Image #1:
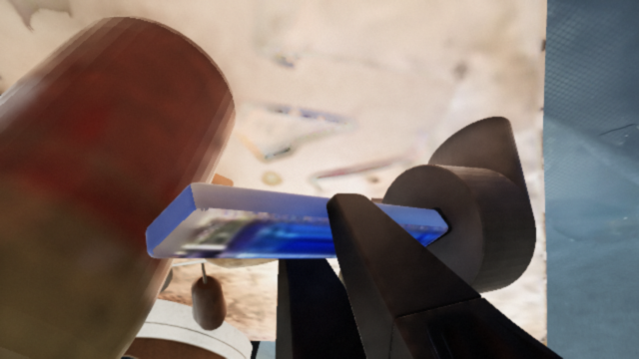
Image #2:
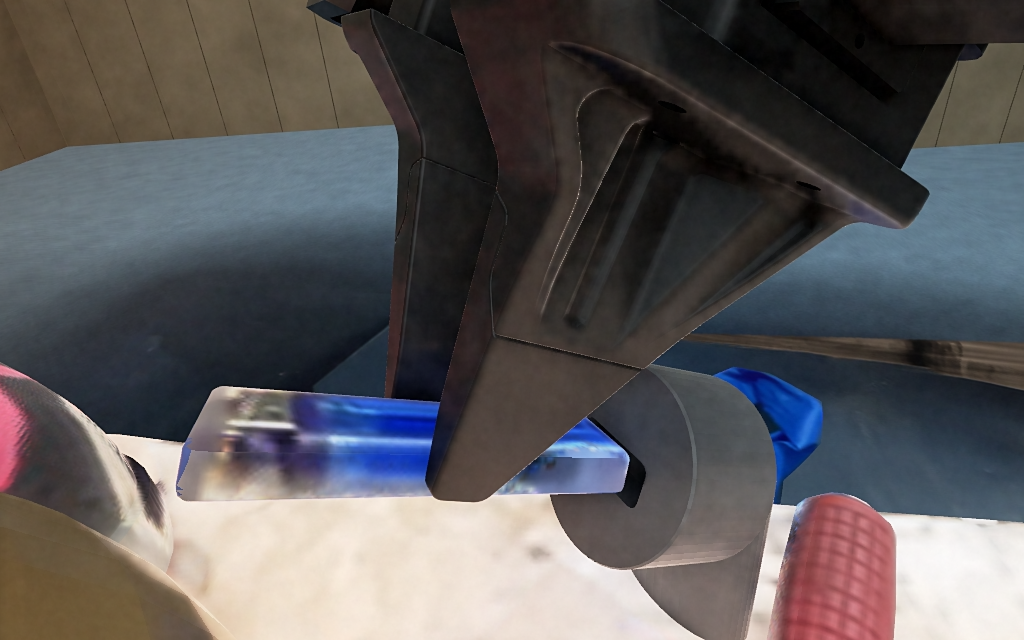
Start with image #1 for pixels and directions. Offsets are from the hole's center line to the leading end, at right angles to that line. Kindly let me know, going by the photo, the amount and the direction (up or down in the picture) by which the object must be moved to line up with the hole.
Up, 1 mm
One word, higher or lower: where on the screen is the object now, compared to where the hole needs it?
lower
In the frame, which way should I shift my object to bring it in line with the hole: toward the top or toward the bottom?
top
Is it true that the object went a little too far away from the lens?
No
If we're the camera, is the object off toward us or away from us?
toward us
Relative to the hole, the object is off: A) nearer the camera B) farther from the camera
A
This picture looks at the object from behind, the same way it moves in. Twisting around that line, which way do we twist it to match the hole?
Clockwise.
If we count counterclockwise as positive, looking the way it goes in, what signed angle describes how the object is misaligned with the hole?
4°
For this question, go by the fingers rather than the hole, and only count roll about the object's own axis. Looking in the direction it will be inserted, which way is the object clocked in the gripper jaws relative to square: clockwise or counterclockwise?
Counterclockwise
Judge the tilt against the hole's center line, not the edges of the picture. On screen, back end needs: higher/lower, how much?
Lower, 5°
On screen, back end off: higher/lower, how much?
Higher, 5°
